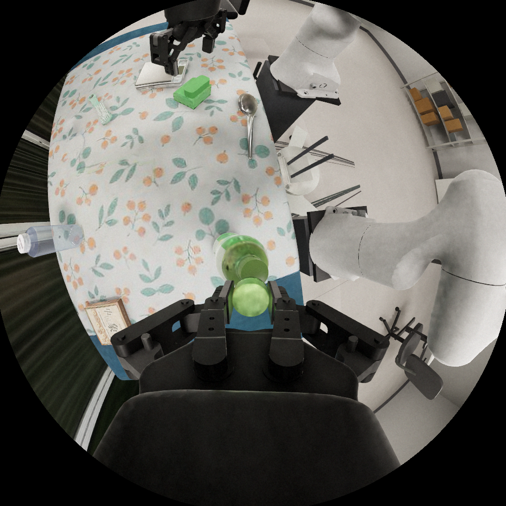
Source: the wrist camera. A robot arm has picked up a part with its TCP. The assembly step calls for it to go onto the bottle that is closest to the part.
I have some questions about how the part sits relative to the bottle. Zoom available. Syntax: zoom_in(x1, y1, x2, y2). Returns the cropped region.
zoom_in(190, 220, 300, 330)
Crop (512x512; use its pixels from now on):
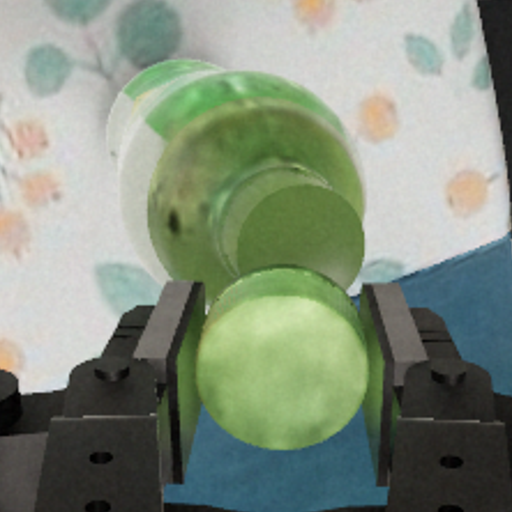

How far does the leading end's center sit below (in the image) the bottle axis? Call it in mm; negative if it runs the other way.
16.3

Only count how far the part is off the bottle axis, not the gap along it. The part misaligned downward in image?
Yes

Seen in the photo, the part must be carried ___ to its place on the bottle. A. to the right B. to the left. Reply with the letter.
A

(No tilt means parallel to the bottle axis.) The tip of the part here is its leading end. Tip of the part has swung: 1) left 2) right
2

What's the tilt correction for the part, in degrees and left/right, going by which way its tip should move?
14° left

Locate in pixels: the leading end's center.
x=283, y=340

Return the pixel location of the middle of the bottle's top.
x=302, y=250

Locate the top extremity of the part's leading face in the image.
x=283, y=263

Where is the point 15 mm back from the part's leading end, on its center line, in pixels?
x=281, y=372

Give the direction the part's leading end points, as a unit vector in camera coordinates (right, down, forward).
[0.01, -0.15, 0.99]

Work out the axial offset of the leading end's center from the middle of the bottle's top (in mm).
4.3 mm
